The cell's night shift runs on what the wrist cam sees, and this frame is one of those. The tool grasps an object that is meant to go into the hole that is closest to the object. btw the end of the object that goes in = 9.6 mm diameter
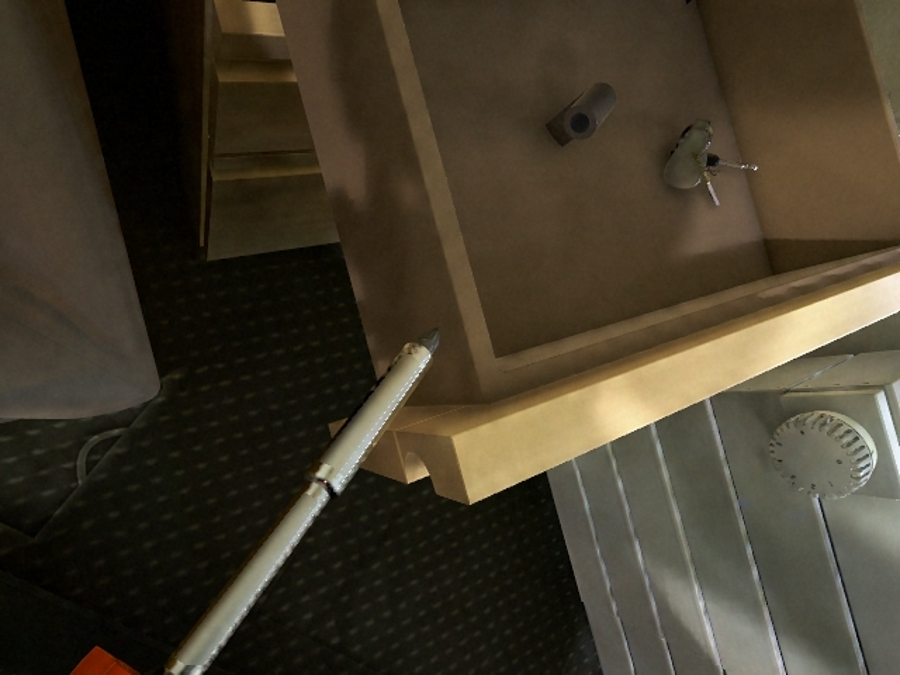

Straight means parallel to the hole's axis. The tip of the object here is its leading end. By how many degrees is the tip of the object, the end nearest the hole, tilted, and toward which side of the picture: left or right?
3° to the left
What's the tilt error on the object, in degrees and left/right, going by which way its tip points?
3° left
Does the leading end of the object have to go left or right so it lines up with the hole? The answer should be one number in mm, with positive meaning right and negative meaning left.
-10
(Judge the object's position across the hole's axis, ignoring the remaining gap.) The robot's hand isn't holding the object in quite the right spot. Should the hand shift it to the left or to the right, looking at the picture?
It should shift it to the left.
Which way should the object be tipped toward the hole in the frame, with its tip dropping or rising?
rising
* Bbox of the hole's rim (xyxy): [570, 112, 589, 133]
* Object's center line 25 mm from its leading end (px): (397, 383)
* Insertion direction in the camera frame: [0.49, -0.64, 0.59]
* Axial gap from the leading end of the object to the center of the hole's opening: 160 mm
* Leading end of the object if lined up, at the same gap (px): (411, 321)
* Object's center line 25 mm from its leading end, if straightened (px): (393, 385)
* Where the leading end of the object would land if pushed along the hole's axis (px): (600, 123)
